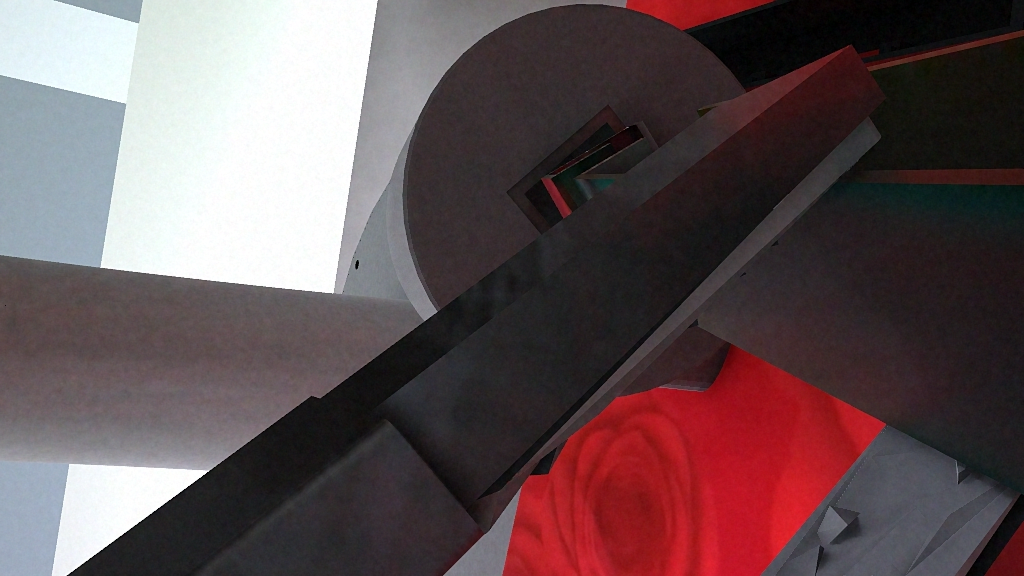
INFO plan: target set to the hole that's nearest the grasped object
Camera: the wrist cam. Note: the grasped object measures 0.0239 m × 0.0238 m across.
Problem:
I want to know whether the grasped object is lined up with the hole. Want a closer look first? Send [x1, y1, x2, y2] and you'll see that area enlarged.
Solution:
[480, 80, 770, 370]
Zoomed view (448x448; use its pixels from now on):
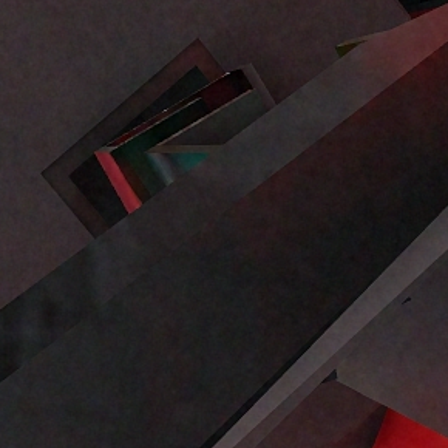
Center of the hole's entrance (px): [187, 187]
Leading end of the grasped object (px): [208, 182]
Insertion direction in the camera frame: [-0.21, 0.00, 0.98]
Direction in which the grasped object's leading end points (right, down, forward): [-0.12, -0.13, 0.98]
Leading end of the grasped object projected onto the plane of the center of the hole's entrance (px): [198, 185]

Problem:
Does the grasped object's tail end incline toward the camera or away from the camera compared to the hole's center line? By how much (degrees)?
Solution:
Toward, 7°

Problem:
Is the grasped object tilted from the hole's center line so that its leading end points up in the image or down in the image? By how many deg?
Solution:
Up, 5°

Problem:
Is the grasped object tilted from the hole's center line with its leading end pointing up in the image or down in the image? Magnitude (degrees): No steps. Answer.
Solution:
Up, 5°

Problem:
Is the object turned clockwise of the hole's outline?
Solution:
Yes.

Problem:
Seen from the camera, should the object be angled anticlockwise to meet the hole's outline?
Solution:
Yes

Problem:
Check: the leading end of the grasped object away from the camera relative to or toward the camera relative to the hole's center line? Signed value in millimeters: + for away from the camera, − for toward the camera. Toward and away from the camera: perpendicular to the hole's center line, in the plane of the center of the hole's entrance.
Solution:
1.6

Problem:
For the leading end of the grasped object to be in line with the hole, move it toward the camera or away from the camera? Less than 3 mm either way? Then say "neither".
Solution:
neither
